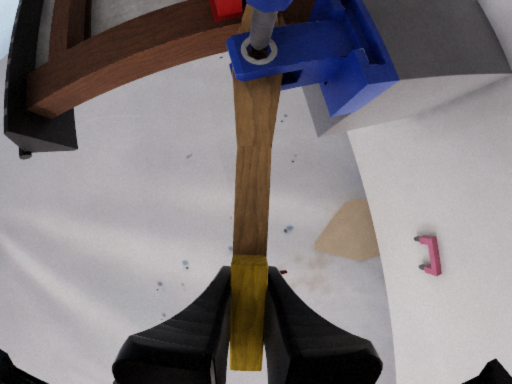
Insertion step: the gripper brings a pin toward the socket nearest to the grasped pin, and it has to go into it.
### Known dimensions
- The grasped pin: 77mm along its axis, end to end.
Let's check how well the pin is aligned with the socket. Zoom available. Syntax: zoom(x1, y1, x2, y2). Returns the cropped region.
zoom(200, 0, 300, 100)
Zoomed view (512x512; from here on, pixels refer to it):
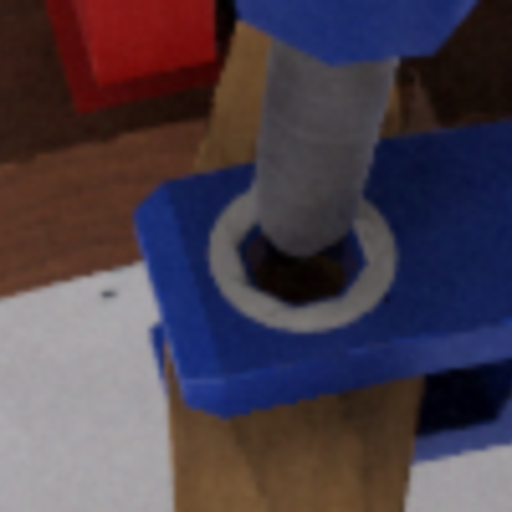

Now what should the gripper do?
Tilt the pin's tail end 3° further from the camera, pivoting on its leading end. Move the pin 0.7 mm nearer to the camera. Then push it straight in.
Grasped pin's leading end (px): [299, 234]
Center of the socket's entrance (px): [302, 252]
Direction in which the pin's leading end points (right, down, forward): [-0.08, -0.07, 0.99]
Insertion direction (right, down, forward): [-0.05, -0.01, 1.00]
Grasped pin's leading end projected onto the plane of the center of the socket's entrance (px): [297, 245]
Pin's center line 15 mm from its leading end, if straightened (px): [311, 126]
